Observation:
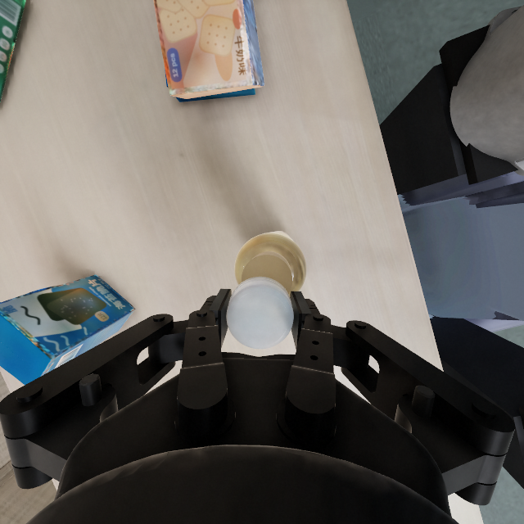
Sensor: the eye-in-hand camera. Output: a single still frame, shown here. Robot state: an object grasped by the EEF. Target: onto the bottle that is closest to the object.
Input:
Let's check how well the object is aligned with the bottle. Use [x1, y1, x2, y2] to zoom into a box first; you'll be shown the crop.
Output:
[160, 240, 340, 420]
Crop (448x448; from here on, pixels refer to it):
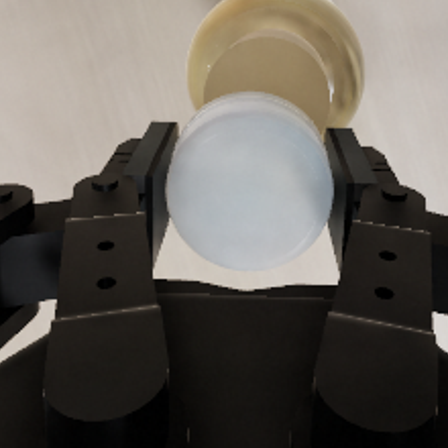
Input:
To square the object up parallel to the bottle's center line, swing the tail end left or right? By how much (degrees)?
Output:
left, 5 degrees
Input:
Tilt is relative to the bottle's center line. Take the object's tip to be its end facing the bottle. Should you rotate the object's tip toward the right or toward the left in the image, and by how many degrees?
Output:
Toward the right, 5°
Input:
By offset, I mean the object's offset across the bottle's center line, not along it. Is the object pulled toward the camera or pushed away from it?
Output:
pushed
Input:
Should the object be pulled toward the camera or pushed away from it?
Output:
pulled
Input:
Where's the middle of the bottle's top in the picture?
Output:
(266, 100)
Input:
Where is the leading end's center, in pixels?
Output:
(250, 166)
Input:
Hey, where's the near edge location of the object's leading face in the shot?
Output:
(272, 94)
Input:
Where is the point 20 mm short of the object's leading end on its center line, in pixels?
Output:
(249, 195)
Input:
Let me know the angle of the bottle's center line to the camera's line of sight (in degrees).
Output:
13 degrees
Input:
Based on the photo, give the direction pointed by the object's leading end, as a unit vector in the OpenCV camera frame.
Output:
[0.00, -0.15, 0.99]
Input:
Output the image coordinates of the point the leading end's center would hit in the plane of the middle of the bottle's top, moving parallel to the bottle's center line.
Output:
(252, 156)
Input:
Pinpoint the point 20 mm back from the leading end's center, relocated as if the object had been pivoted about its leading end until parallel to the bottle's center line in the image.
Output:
(241, 194)
